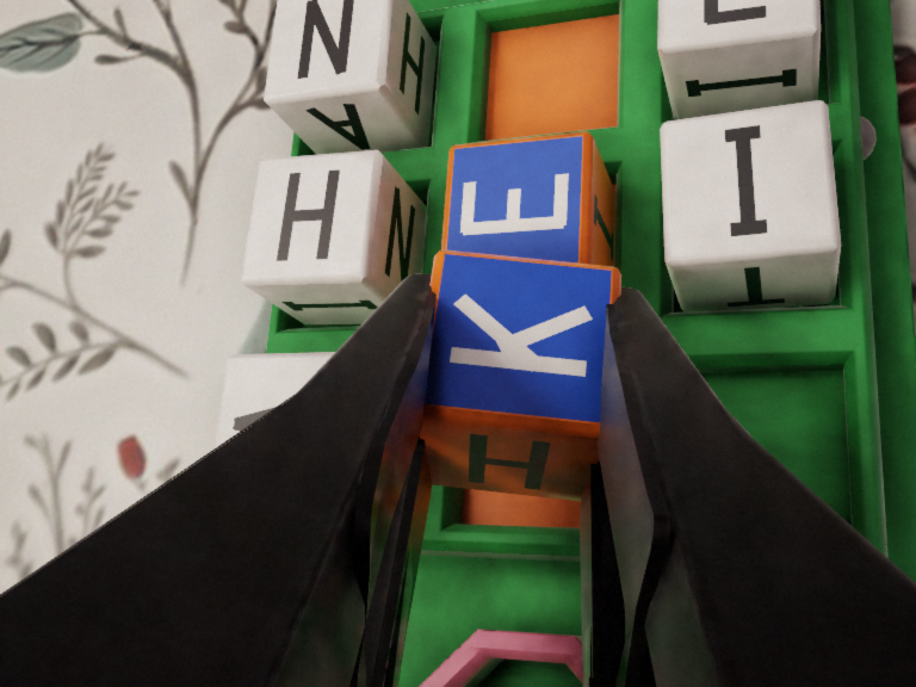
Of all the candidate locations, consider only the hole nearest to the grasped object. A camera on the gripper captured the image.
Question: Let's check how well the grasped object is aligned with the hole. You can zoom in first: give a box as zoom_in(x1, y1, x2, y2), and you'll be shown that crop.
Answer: zoom_in(380, 200, 790, 610)
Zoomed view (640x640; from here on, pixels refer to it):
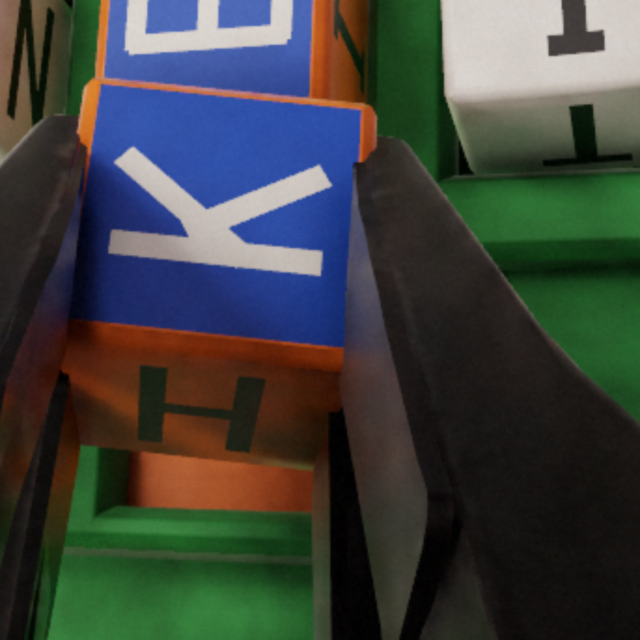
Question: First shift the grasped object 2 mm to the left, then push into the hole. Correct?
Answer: Not yet. Swing the grasped object's rear end 19 deg to the left and 11 deg toward the bottom of the picture, pivoting on its leading end. Then make that move, and push it straight in.
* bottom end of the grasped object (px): [203, 338]
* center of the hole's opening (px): [233, 381]
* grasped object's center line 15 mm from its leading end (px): [215, 246]
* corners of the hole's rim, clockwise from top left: [114, 255], [370, 248], [365, 522], [97, 514]
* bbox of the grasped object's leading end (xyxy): [55, 211, 340, 477]
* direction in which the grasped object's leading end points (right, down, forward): [0.00, 0.48, 0.88]
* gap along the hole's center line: 17 mm
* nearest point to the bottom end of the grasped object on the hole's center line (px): [178, 340]
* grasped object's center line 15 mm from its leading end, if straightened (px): [142, 289]
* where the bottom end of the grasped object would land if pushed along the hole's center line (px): [255, 379]
